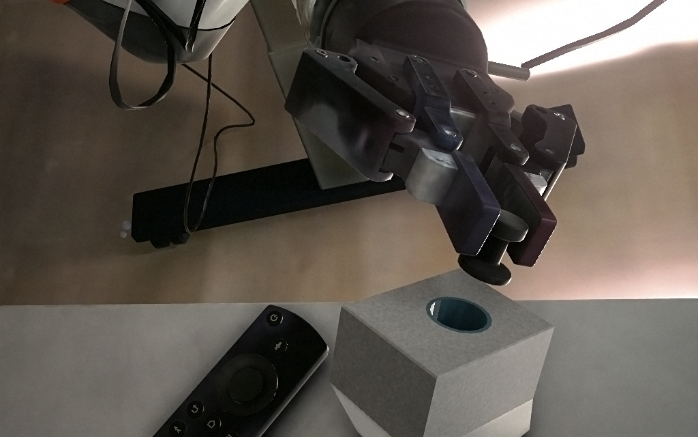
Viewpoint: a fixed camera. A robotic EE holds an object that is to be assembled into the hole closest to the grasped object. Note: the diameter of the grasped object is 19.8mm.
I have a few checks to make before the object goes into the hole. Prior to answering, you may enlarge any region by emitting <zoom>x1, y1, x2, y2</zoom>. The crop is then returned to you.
<zoom>390, 210, 560, 380</zoom>
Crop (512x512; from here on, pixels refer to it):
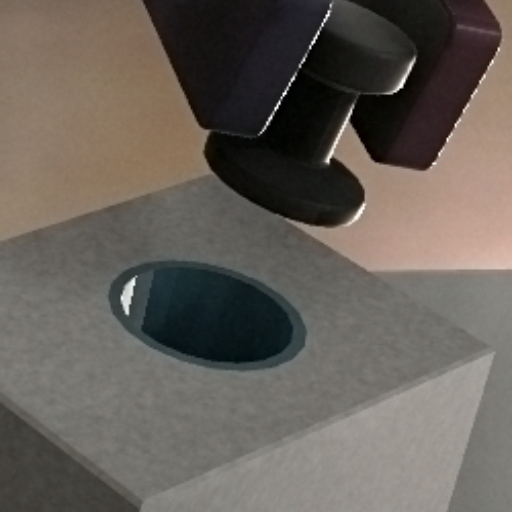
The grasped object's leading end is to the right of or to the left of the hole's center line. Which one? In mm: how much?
right, 5 mm
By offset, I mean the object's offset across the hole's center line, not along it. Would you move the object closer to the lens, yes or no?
Yes
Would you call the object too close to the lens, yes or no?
No
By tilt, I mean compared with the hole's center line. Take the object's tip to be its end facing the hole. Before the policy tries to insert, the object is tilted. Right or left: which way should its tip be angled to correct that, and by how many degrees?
Right, 10 degrees
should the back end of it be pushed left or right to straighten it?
left
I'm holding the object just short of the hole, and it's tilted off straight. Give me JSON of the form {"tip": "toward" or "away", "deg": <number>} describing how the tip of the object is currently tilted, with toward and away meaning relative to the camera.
{"tip": "toward", "deg": 6}
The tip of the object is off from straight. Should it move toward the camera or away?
away
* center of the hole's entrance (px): [207, 313]
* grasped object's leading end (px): [279, 185]
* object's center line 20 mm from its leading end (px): [347, 37]
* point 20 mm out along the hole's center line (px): [242, 167]
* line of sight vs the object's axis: 69 degrees
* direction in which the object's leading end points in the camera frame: [-0.33, 0.87, 0.36]
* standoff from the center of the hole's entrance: 16 mm
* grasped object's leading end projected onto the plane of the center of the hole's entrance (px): [251, 297]
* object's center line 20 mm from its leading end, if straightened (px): [316, 33]
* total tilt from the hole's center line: 12 degrees
